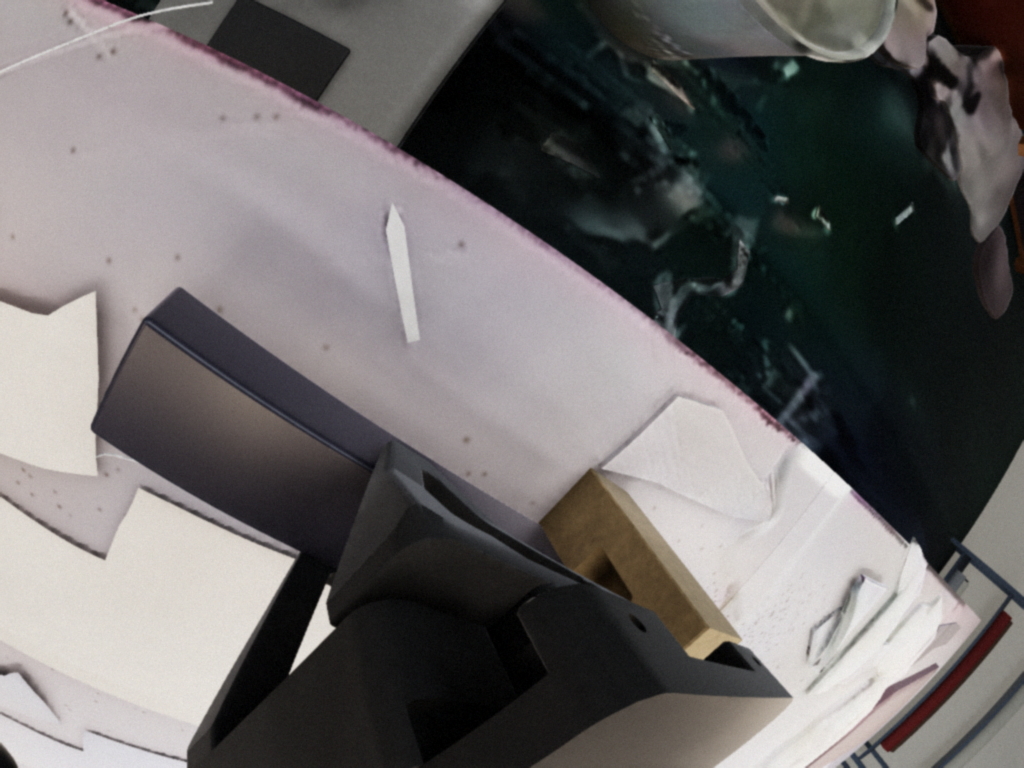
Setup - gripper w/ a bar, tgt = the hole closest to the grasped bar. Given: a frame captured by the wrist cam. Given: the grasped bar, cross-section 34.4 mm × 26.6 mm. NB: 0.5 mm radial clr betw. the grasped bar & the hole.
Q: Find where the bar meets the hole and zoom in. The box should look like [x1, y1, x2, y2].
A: [180, 168, 780, 768]
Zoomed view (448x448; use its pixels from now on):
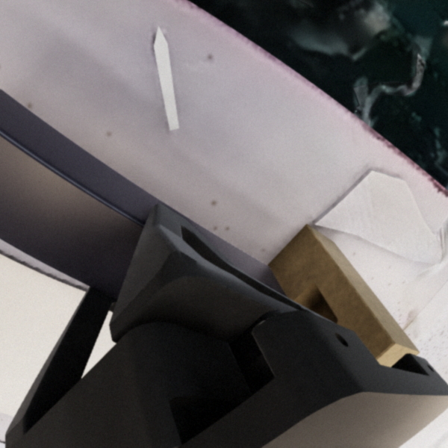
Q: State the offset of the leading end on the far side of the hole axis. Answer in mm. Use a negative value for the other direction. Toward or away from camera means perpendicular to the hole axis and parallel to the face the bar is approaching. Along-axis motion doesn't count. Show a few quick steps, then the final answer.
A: Leading end at (255, 306), hole at (299, 324)
Gap along the axis ≈ 13.4 mm
Pushed straight in, it lands at (273, 313)
Its miss has a component of 27.8 px farther from the camera
Scale that way ≈ 1.44 px/mm
Offset = 27.8 / 1.44 = 19.3 mm
Answer: 19.3
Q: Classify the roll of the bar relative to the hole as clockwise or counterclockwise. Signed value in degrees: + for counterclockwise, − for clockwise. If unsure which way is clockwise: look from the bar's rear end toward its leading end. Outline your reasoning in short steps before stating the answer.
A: Across its leading end, its midline runs from (232, 326) to (280, 283)
Matched to the hole, that would run from (231, 326) to (280, 283)
So it's rolled about 1° counterclockwise
Answer: 1
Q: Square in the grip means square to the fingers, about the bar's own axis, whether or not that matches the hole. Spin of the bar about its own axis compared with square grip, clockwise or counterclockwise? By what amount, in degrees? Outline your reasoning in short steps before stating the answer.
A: Across its leading end, its midline runs from (232, 326) to (280, 283)
Square in the fingers, that would run from (232, 327) to (279, 282)
So it's rolled about 2° clockwise
Answer: Clockwise, 2°
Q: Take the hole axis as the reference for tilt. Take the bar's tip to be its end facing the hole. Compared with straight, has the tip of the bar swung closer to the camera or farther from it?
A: farther
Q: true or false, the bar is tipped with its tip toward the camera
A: false
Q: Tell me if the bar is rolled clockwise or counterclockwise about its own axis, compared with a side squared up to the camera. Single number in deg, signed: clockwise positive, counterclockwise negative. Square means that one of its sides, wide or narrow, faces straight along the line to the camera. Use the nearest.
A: 31
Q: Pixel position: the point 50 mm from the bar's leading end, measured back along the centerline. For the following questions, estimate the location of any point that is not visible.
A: (176, 268)
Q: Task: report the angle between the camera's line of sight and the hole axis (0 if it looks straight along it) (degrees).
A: 42°
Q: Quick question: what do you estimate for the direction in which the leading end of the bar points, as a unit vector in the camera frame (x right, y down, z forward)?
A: [0.65, 0.54, 0.53]
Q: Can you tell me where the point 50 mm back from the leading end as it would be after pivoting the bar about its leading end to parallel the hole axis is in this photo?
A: (171, 268)
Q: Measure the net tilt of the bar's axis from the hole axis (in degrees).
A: 5°
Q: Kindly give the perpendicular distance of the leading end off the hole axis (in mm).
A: 19.4 mm
